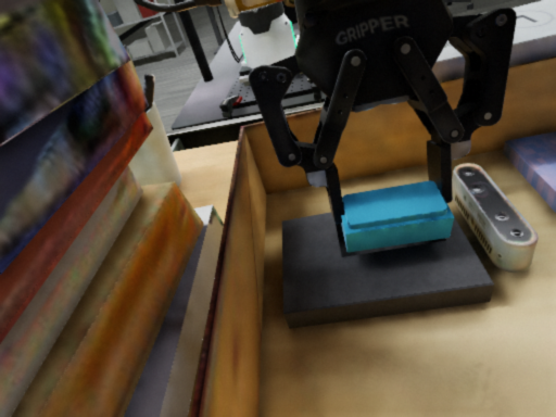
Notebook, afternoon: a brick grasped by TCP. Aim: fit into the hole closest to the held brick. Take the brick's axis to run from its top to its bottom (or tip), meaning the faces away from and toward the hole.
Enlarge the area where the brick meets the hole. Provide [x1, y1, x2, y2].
[300, 120, 510, 330]
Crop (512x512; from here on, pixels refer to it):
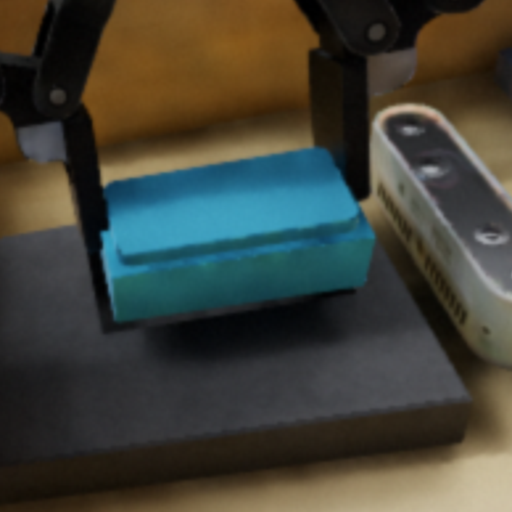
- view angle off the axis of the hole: 45°
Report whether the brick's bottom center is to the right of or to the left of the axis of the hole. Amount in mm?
3.2 mm right
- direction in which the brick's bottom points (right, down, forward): [0.20, 0.67, 0.71]
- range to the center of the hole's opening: 25.8 cm
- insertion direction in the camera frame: [0.24, 0.74, 0.63]
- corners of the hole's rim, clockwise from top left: (85, 246), (311, 205), (357, 292), (102, 334)
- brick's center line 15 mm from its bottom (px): (224, 222)
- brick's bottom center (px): (222, 258)
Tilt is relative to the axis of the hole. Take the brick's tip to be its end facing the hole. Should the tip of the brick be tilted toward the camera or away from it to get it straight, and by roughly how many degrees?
Toward the camera, 6°
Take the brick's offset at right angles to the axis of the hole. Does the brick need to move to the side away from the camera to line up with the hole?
Yes
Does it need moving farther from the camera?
Yes.
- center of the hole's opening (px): (210, 267)
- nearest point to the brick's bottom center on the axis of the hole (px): (209, 238)
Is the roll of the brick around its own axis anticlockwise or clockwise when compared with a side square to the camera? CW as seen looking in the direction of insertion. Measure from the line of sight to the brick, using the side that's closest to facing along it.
anticlockwise
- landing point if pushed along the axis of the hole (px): (223, 288)
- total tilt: 6°
